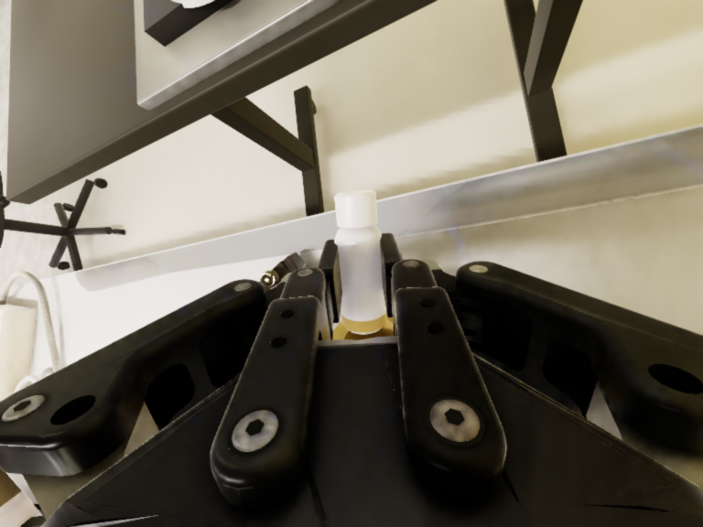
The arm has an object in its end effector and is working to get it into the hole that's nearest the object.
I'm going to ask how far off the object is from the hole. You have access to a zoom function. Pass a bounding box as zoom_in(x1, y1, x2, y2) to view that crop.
zoom_in(210, 130, 480, 400)
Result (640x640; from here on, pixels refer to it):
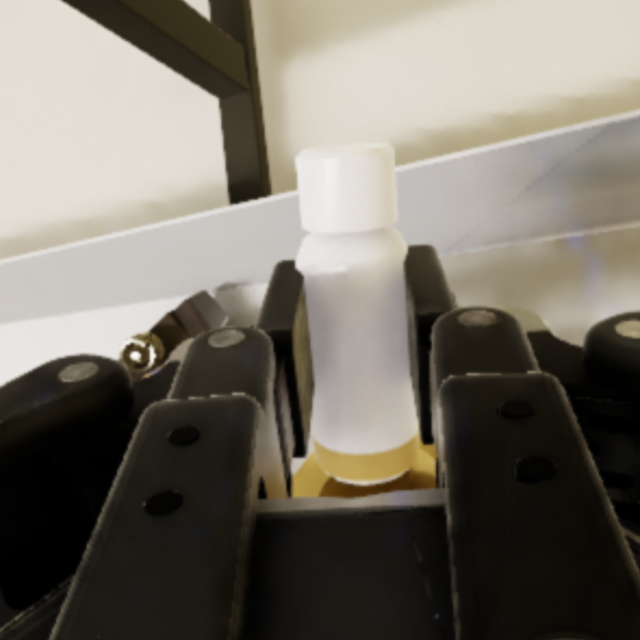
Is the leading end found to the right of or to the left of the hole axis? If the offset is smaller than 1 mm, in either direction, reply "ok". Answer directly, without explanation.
ok
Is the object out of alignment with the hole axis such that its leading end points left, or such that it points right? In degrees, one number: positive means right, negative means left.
-16
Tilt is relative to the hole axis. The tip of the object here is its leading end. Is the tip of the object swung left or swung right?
It's swung left.
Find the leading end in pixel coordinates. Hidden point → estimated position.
(367,460)
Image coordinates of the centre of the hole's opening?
(377,487)
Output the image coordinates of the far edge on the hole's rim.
(363,452)
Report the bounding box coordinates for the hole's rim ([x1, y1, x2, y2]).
[317, 445, 439, 535]
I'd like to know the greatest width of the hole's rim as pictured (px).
129 px
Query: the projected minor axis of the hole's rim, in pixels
81 px
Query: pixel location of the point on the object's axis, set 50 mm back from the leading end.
(349,220)
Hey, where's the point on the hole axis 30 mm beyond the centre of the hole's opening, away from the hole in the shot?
(328,369)
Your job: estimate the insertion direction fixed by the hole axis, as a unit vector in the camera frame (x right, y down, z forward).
[0.34, 0.85, 0.40]
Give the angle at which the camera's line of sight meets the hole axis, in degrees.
52°
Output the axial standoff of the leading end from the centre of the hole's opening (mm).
7 mm
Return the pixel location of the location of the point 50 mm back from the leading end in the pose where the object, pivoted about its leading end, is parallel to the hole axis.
(277,243)
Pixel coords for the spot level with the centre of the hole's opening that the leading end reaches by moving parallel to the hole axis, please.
(378,486)
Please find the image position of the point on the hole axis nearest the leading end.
(366,461)
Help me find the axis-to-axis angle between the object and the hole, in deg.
17°
